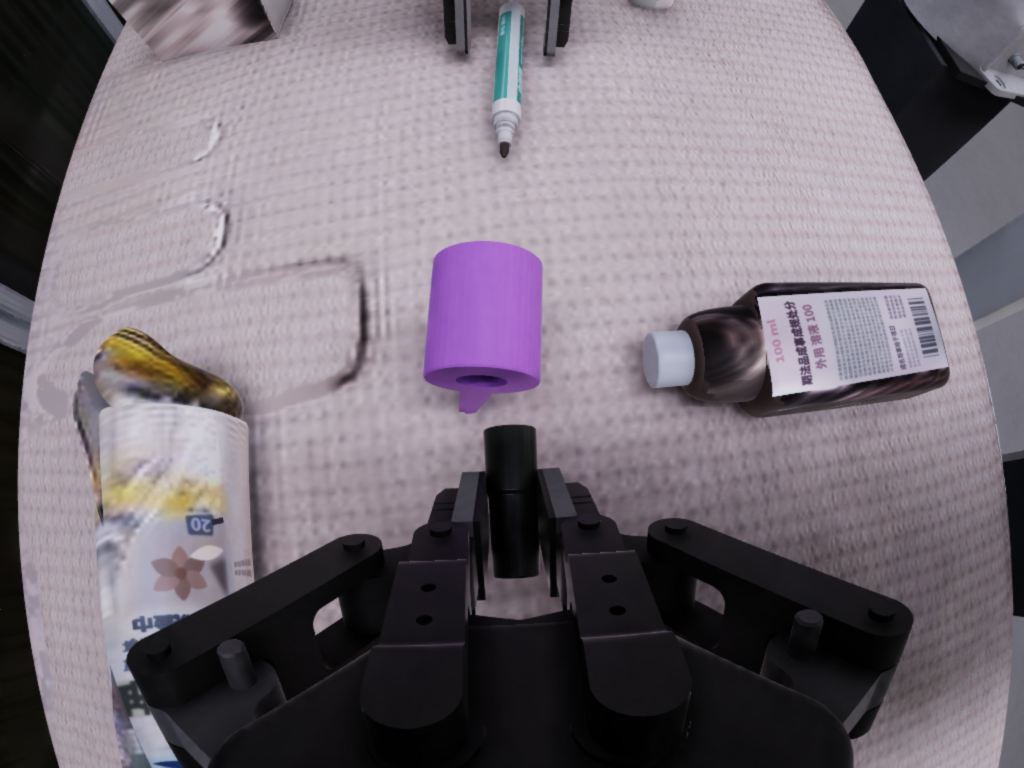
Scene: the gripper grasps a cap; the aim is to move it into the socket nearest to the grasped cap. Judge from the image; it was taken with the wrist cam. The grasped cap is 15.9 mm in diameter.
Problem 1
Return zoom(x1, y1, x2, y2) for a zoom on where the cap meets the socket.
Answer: zoom(380, 230, 750, 600)
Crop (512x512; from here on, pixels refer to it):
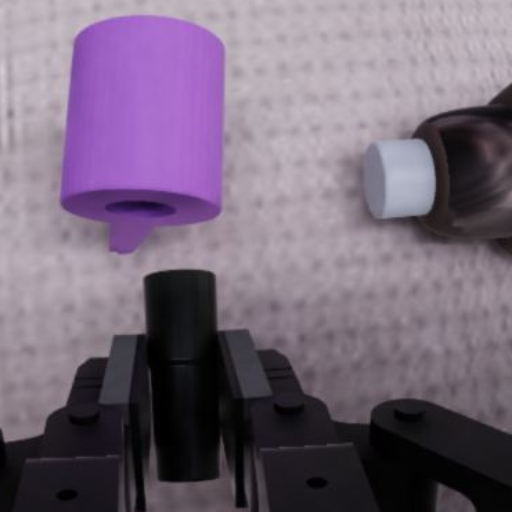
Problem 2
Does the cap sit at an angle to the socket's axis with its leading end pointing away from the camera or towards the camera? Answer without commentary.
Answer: Away
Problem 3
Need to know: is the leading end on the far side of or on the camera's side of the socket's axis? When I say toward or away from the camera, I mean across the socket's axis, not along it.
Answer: Camera's side
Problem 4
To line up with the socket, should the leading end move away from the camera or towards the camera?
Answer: Away
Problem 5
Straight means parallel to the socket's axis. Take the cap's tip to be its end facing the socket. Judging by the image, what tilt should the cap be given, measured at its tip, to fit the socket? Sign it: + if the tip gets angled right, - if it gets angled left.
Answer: 5°
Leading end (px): (179, 276)
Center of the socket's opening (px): (140, 209)
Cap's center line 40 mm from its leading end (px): (188, 462)
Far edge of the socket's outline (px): (141, 217)
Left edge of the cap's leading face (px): (142, 277)
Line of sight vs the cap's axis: 79 deg
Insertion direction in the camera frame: [0.04, -0.97, 0.22]
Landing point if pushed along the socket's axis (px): (181, 203)
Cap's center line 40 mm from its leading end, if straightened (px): (172, 461)
